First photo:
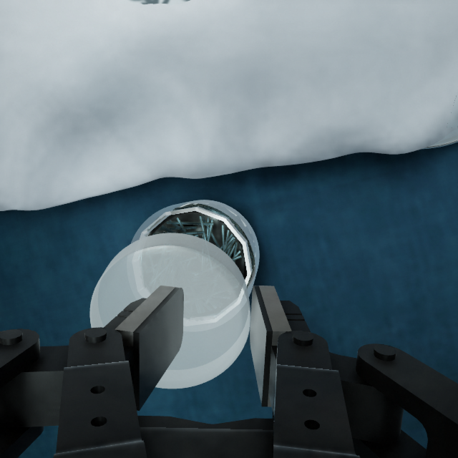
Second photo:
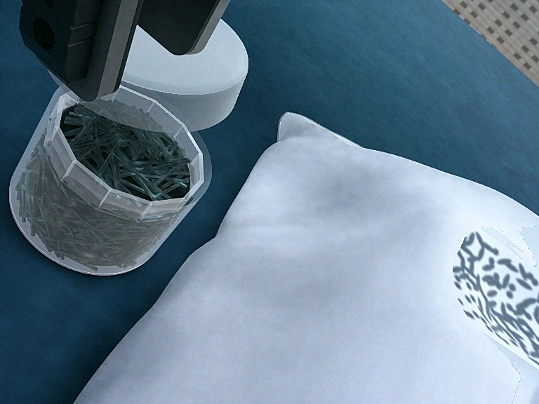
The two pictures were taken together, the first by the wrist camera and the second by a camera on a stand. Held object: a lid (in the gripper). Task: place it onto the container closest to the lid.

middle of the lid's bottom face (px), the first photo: [173, 304]
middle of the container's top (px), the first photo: [190, 267]
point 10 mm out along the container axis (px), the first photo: [185, 272]
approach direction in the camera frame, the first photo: [0.11, -0.09, 0.99]
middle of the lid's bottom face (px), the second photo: [145, 68]
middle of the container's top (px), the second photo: [134, 140]
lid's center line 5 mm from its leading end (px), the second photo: [149, 53]
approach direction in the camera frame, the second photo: [-0.57, 0.59, 0.57]
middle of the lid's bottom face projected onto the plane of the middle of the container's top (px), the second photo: [117, 114]
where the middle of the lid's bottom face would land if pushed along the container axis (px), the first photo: [184, 292]
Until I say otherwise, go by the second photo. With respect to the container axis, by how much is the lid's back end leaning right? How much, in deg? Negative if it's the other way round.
-14
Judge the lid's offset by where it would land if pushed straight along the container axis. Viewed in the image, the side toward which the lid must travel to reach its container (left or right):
Right
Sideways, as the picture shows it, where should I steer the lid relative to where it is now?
Further right
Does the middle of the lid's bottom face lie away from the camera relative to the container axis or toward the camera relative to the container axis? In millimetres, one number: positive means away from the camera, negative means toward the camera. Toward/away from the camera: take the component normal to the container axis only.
6.2
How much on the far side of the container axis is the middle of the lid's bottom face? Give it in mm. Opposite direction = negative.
6.2
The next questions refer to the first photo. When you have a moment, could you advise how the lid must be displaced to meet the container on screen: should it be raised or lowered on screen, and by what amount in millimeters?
Raised, 10.1 mm
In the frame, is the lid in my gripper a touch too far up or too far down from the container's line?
down
